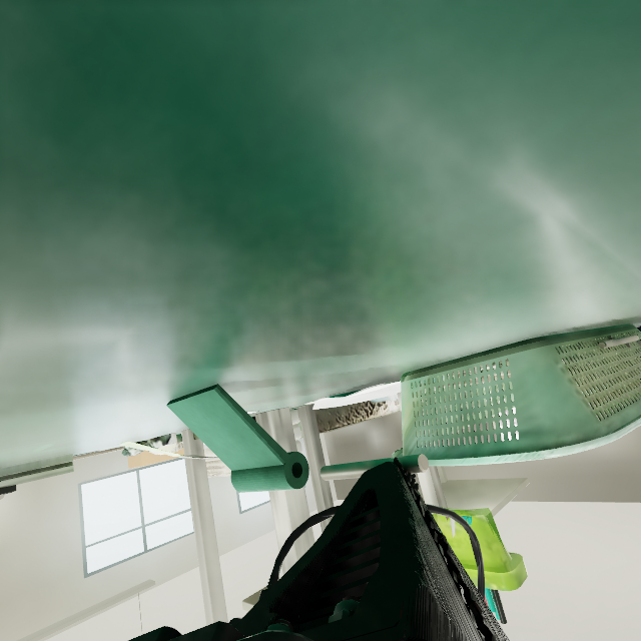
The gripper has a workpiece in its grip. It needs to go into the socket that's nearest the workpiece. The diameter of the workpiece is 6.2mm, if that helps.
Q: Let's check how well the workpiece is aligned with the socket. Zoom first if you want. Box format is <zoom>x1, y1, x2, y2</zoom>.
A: <zoom>280, 410, 390, 520</zoom>
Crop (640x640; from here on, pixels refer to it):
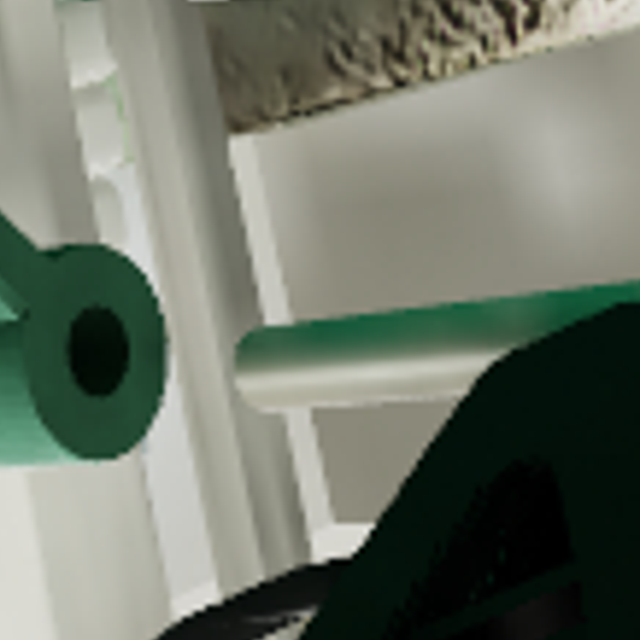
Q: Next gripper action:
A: Tilt the workpiece's tail end 8° to the far side, pivoting on its leading end. Move the workpiece 2.4 mm toward the top of the picture and 8.0 mm to the near side. Then guide it straight in.
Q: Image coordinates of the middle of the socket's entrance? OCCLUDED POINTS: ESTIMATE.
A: (98, 351)
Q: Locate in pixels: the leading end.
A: (258, 369)
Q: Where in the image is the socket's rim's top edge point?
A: (95, 304)
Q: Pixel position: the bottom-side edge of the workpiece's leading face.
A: (262, 412)
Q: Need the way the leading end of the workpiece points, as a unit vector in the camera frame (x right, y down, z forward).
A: [-0.65, 0.34, 0.68]
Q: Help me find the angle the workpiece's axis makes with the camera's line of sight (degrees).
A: 41°
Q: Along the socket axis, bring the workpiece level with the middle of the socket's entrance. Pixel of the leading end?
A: (170, 377)
